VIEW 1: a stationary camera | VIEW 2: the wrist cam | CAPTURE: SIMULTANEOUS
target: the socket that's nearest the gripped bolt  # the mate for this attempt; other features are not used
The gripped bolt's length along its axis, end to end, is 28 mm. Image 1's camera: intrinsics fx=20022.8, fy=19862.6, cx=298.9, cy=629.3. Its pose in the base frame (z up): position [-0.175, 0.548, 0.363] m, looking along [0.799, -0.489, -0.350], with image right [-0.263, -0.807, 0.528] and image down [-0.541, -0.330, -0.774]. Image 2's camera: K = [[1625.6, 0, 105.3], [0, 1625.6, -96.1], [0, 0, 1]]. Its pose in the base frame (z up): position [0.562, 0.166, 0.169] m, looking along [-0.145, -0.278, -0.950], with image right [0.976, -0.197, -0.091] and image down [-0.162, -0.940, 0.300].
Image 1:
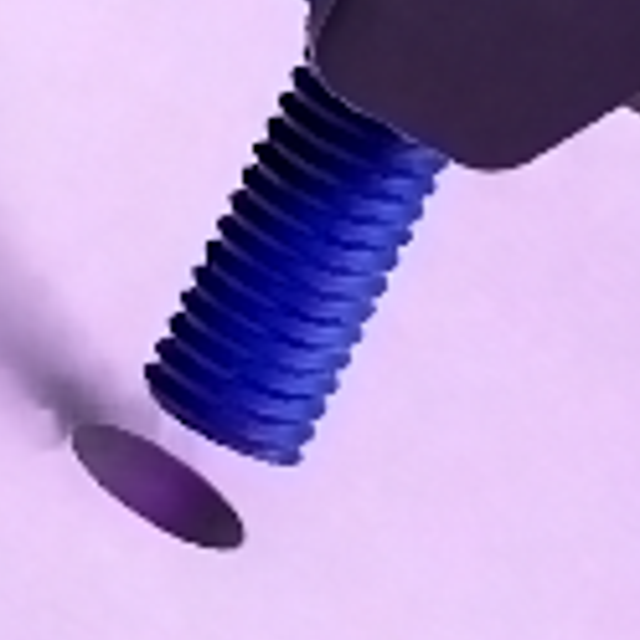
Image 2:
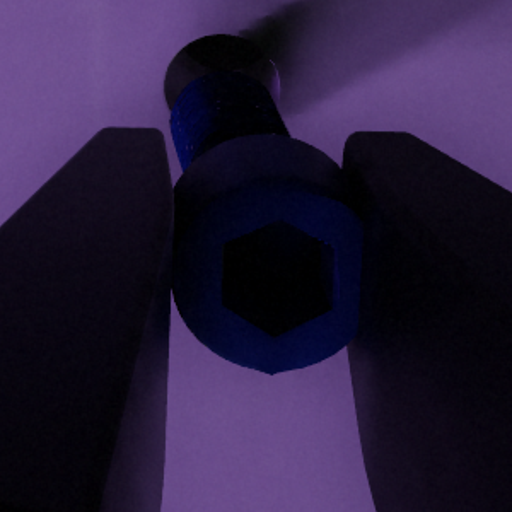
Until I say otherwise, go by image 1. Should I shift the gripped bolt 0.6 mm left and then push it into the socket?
Not yet. Swing the gripped bolt's rear end 6.8° right and 3.4° to the near side, pivoting on its leading end. Then make that move, and slide it straight in.
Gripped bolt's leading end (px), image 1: [219, 420]
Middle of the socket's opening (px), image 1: [158, 484]
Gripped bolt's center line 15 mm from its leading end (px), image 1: [365, 135]
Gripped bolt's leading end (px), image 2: [223, 118]
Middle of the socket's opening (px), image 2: [221, 88]
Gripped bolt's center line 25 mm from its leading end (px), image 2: [253, 255]
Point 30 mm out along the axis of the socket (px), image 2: [210, 285]
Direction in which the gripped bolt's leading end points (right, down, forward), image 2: [-0.01, -0.21, 0.98]
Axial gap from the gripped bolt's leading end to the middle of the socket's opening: 4.0 mm
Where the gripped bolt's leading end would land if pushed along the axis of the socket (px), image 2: [224, 97]
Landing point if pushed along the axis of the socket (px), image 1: [172, 489]
